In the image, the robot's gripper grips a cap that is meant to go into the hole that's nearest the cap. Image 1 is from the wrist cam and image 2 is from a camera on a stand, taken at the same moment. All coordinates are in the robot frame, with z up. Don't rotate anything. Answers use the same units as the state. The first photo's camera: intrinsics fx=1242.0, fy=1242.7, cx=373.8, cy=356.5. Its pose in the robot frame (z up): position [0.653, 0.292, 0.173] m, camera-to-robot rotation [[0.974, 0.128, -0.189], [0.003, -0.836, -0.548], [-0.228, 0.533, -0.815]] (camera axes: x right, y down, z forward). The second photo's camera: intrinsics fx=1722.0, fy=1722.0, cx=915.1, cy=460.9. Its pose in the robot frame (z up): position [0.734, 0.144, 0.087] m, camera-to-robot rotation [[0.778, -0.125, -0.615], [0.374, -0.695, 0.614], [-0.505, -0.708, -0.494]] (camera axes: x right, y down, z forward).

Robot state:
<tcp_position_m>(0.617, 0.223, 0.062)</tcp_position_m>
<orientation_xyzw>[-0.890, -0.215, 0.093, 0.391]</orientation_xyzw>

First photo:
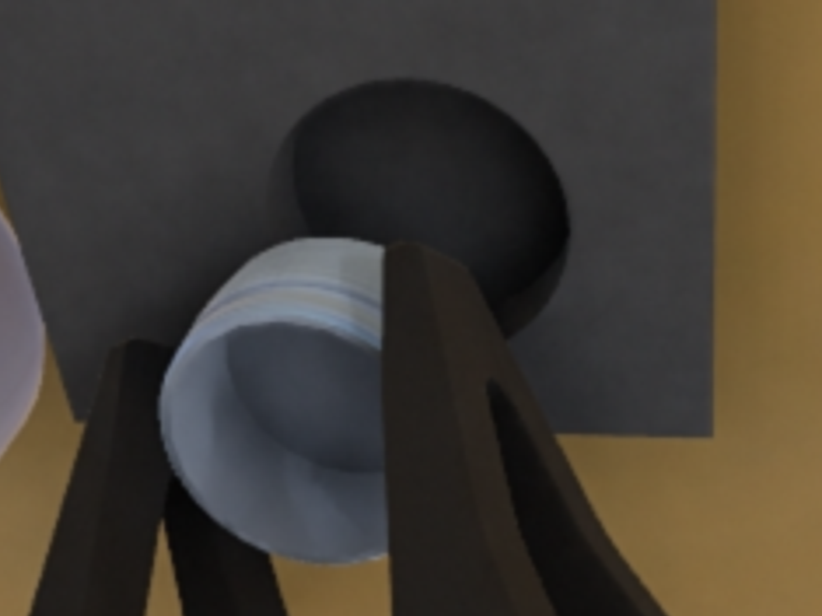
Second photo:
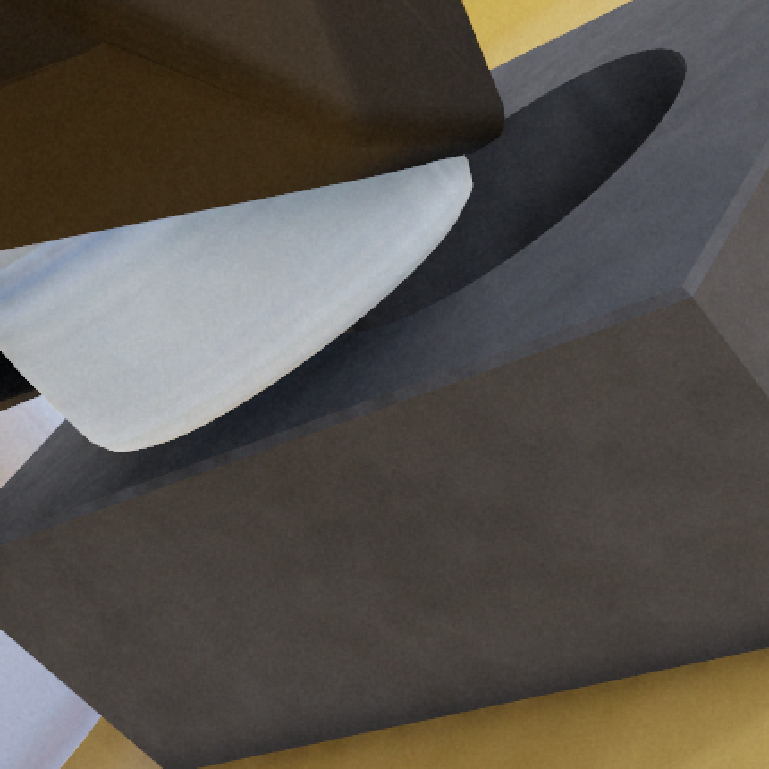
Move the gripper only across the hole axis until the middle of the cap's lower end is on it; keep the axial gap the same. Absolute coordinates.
(0.624, 0.240, 0.062)

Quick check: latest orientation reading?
[-0.890, -0.215, 0.093, 0.391]
